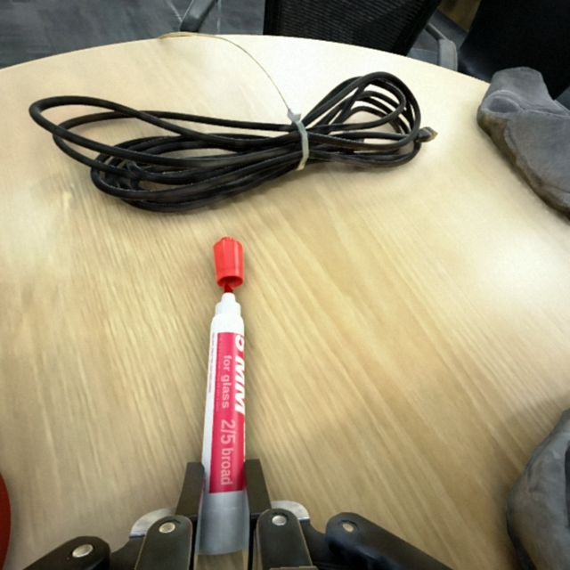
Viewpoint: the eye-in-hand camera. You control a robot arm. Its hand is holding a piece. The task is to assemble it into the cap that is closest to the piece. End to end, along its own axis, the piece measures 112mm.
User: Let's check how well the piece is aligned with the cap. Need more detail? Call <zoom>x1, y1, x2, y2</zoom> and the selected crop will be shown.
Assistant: <zoom>160, 230, 260, 330</zoom>
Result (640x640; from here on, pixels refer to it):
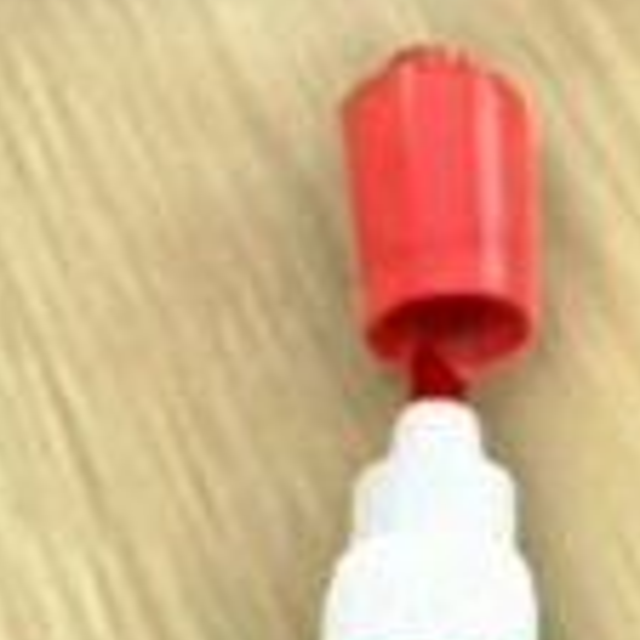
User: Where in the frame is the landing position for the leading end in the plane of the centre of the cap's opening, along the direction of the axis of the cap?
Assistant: [429, 320]
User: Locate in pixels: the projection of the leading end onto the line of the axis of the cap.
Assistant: [450, 366]
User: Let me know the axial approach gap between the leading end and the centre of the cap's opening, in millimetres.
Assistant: 3 mm
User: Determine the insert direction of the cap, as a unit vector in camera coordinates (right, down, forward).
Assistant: [-0.14, -0.87, 0.48]
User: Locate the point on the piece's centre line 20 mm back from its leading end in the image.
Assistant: [424, 563]
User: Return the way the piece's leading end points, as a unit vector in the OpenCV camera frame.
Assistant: [-0.07, -0.85, 0.52]
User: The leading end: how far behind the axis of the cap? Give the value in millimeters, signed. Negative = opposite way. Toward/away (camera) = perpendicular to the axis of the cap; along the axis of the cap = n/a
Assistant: -2
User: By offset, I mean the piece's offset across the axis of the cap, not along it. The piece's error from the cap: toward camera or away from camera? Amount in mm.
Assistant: Toward camera, 2 mm.
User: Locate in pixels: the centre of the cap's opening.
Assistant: [448, 333]
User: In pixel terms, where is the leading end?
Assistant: [431, 353]
